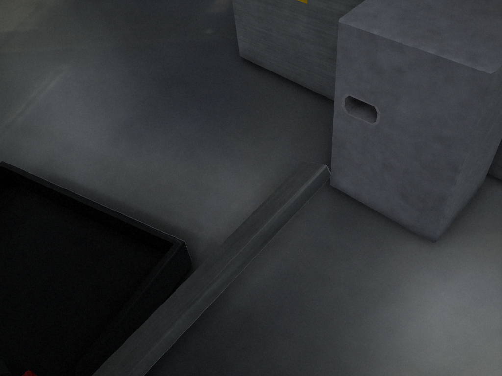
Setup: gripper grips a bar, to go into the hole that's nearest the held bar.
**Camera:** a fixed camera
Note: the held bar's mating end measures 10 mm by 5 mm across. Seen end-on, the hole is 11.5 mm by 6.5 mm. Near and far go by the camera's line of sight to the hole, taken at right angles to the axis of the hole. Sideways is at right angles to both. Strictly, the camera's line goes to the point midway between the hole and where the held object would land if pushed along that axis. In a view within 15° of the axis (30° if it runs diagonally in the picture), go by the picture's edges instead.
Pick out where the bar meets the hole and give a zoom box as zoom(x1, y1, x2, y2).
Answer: zoom(210, 60, 410, 260)
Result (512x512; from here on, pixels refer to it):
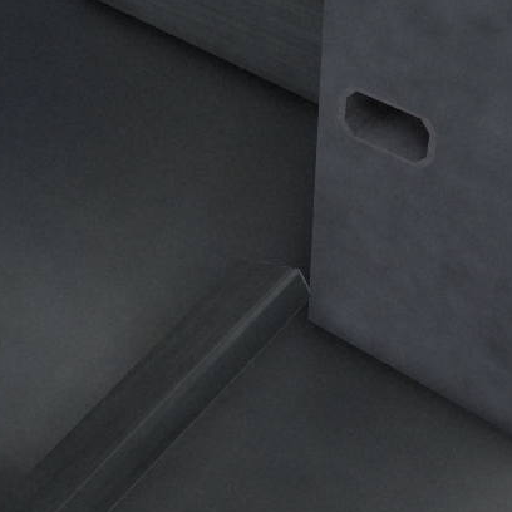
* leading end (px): (279, 273)
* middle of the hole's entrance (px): (385, 127)
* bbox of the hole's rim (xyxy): [345, 93, 429, 160]
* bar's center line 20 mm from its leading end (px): (161, 396)
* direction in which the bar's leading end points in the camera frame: [0.67, -0.66, 0.34]
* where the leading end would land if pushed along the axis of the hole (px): (403, 160)
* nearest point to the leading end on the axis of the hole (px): (259, 238)

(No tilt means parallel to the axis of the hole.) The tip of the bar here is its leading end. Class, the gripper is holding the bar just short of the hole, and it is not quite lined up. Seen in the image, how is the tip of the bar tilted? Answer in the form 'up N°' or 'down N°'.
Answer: up 3°

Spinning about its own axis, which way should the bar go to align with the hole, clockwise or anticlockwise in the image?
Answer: It should go clockwise.

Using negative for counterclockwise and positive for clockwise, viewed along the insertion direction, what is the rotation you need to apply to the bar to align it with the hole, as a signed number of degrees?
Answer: +25°

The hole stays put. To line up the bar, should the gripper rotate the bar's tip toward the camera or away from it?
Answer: Rotate the tip 6° away from the camera.

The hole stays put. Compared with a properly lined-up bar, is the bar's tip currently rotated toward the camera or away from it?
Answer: The tip is rotated 6° toward the camera.
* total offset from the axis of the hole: 4.6 mm
